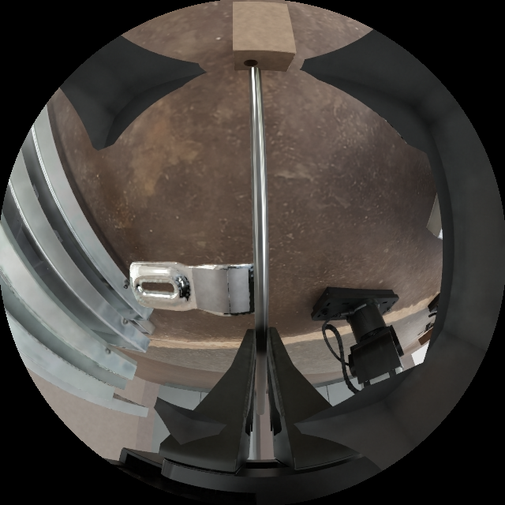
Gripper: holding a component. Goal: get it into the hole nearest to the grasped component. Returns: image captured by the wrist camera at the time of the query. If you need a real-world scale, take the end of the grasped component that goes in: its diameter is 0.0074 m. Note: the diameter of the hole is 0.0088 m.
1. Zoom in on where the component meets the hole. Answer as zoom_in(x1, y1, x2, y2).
zoom_in(200, 40, 300, 140)
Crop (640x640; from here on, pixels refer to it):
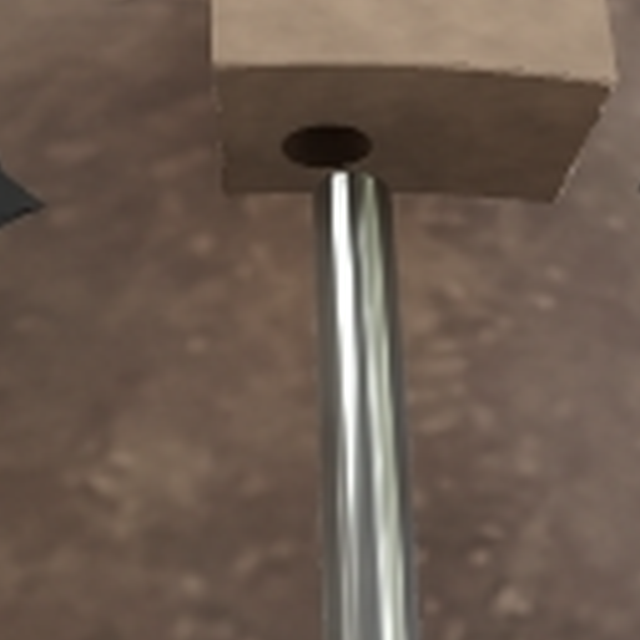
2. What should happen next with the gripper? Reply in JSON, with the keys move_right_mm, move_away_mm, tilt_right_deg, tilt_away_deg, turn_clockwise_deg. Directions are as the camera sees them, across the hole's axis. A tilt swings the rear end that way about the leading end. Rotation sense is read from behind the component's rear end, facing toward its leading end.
{"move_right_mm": -2.1, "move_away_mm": 1.6, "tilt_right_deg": 0, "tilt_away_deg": 15, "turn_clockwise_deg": 0}
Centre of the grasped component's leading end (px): [351, 189]
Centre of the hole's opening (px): [326, 146]
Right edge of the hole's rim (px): [373, 145]
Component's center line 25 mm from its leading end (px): [360, 362]
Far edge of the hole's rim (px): [328, 168]
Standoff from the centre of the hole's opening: 7.1 mm
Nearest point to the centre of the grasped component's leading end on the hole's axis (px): [329, 198]
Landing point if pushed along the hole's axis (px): [348, 138]
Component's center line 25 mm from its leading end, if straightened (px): [361, 397]
